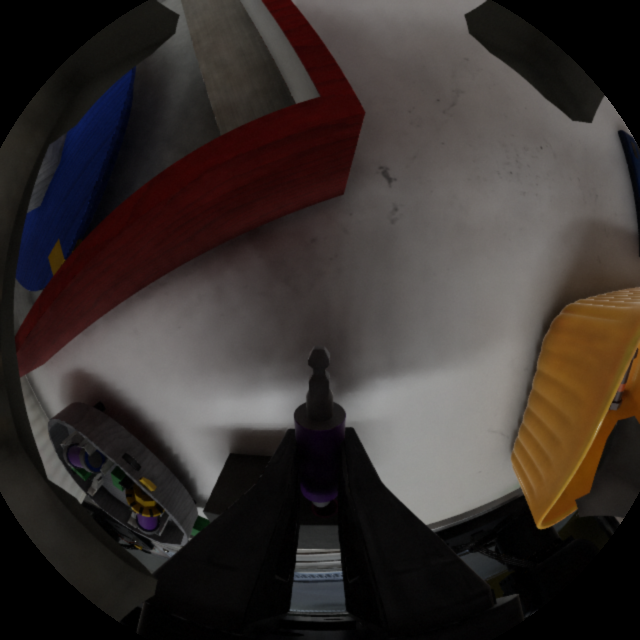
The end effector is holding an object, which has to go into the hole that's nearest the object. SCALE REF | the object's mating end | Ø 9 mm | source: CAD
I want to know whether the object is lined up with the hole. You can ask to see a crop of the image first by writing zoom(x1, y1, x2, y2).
zoom(290, 440, 390, 540)
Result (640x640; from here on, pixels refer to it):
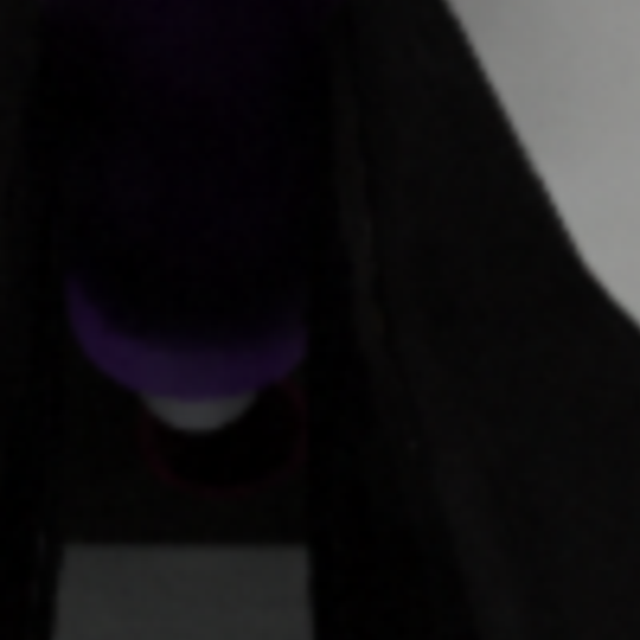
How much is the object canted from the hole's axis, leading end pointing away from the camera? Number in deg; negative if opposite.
1
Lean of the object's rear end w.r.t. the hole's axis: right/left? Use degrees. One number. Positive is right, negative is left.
3
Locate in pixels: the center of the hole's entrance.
(226, 427)
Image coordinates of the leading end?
(198, 400)
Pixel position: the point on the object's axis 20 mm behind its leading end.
(196, 253)
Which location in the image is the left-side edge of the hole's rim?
(150, 435)
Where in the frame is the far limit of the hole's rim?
(218, 370)
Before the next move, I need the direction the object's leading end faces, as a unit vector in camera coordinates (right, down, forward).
[0.01, 0.96, 0.28]
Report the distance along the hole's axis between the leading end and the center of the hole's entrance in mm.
4.6 mm
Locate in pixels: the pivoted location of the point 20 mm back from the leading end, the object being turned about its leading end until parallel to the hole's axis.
(178, 249)
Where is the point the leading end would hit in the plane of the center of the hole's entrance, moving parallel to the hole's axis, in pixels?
(202, 429)
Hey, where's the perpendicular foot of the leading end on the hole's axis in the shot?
(222, 398)
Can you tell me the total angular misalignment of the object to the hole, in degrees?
4
